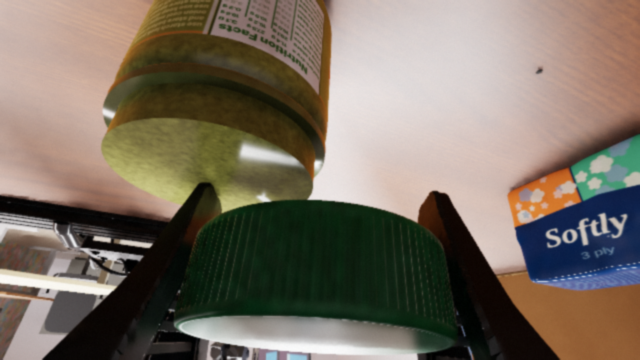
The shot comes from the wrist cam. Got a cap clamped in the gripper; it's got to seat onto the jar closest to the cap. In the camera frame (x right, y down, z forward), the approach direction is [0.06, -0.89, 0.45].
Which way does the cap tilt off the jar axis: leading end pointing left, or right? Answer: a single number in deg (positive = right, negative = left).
1
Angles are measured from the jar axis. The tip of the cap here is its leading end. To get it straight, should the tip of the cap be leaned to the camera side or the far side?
Lean it 8° to the camera side.
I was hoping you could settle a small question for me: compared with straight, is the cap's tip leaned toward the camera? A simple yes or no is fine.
No
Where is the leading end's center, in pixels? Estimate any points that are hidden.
(318, 260)
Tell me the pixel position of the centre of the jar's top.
(216, 181)
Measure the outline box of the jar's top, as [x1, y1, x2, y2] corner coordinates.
[100, 119, 313, 215]
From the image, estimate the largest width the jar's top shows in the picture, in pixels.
218 px
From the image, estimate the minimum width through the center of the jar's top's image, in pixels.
85 px
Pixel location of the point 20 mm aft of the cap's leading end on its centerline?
(314, 340)
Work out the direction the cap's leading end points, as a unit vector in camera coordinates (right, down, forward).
[0.05, -0.82, 0.58]
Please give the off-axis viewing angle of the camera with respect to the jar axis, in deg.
66°
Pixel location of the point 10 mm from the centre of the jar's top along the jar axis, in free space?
(208, 212)
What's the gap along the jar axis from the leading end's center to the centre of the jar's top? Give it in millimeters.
20.3 mm
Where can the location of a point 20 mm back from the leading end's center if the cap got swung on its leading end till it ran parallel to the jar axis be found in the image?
(313, 340)
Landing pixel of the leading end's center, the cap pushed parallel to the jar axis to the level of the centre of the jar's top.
(322, 194)
